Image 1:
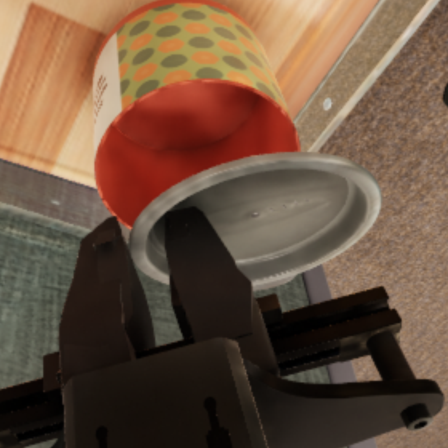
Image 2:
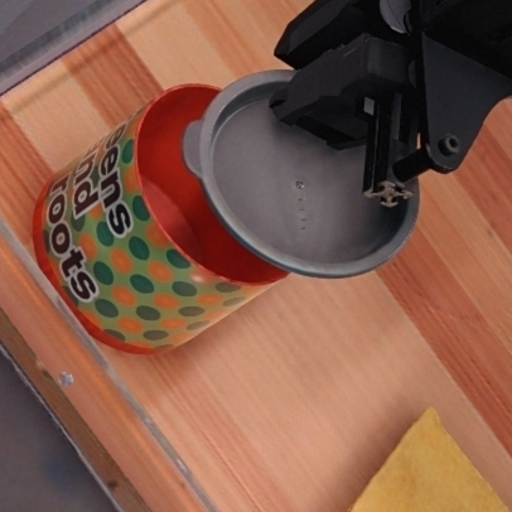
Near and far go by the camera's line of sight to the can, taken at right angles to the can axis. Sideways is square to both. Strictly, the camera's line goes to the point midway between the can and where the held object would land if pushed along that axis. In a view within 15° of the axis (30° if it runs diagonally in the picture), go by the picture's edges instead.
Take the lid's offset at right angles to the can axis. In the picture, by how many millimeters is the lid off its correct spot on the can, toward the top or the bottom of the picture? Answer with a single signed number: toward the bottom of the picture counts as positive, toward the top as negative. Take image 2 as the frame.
+12 mm

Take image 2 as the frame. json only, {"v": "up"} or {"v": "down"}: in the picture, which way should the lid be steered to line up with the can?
{"v": "up"}

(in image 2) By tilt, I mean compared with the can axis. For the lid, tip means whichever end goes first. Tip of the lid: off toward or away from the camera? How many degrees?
Away, 11°

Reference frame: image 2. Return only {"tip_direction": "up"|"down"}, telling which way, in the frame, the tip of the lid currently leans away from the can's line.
{"tip_direction": "down"}

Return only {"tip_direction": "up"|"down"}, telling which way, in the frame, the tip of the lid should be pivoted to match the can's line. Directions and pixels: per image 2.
{"tip_direction": "up"}

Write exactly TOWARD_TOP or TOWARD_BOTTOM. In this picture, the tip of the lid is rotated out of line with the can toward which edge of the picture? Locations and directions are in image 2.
TOWARD_BOTTOM
